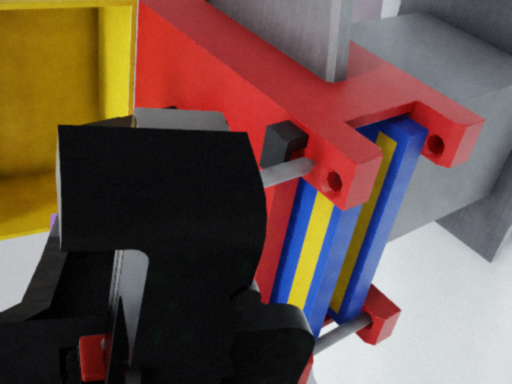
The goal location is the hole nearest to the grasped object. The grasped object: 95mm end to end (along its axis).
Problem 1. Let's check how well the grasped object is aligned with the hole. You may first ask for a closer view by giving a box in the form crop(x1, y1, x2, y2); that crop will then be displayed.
crop(240, 110, 360, 230)
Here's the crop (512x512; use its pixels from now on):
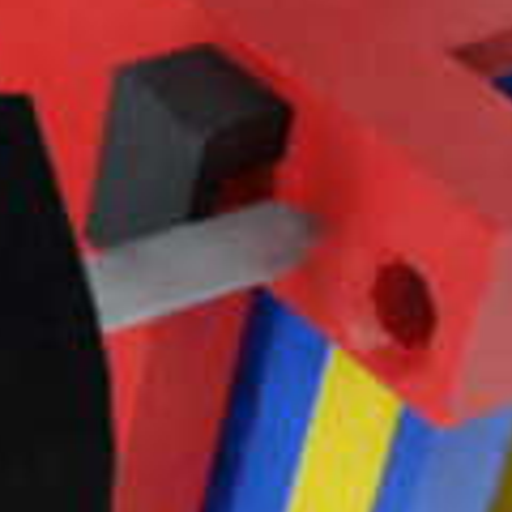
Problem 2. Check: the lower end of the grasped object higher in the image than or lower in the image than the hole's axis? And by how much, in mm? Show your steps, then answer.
Leading end at x=313, y=225, hole at x=386, y=310
Gap along the axis ≈ 1.4 mm
Pushed straight in, it lands at x=325, y=221
Its miss has a component of 104.5 px toward the top of the picture
Scale that way ≈ 11.96 px/mm
Offset = 104.5 / 11.96 = 8.7 mm
Final answer: Higher, 8.7 mm
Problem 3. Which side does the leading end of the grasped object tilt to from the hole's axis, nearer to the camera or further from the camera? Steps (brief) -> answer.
Leading end at x=313, y=225
20 mm back along its center line: x=140, y=280
If it were straight, that would be at x=130, y=285
The difference has a component of 10.5 px nearer to the camera
At about 7.42 px/mm, that's 10.5 / 7.42 = 1.4 mm
Its rear end leans asin(1.4 / 20) = 4° that way, so its leading end points further from the camera
Final answer: Further
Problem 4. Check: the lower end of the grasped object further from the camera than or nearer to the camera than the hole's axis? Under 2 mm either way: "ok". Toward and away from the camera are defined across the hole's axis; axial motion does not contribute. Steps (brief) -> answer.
Leading end at x=313, y=225, hole at x=386, y=310
Gap along the axis ≈ 1.4 mm
Pushed straight in, it lands at x=325, y=221
Its miss has a component of 28.5 px further from the camera
Scale that way ≈ 7.86 px/mm
Offset = 28.5 / 7.86 = 3.6 mm
Final answer: Further
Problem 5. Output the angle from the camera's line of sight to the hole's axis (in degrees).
49°
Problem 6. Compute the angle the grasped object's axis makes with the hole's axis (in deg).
4°
